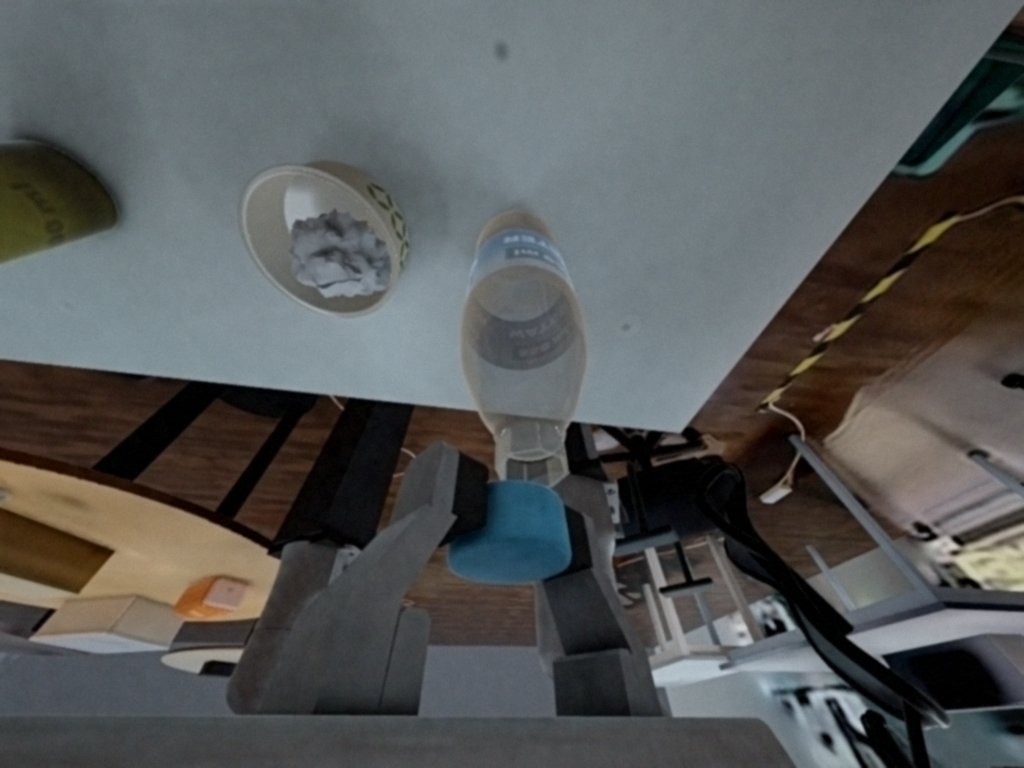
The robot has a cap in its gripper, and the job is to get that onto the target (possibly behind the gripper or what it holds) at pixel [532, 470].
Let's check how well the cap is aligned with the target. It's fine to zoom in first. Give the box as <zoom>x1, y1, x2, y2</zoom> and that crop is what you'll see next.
<zoom>370, 370, 620, 620</zoom>
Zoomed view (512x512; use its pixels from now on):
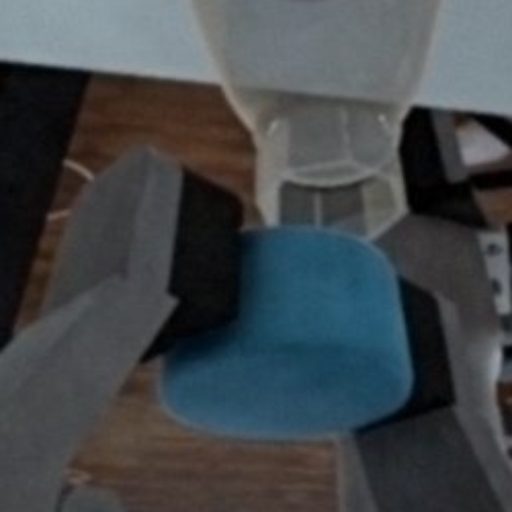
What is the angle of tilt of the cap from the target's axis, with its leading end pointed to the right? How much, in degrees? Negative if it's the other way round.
-1
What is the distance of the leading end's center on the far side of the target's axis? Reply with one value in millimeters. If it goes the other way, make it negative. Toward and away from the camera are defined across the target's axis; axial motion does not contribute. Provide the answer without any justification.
-8.6
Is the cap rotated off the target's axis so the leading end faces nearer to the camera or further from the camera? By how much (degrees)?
1° nearer
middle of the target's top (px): [332, 206]
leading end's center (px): [283, 282]
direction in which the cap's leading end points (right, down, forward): [-0.03, -0.67, 0.75]
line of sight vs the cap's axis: 63°
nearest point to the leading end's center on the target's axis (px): [340, 309]
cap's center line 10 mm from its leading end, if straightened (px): [283, 357]
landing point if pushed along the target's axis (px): [282, 177]
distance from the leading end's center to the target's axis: 11.7 mm
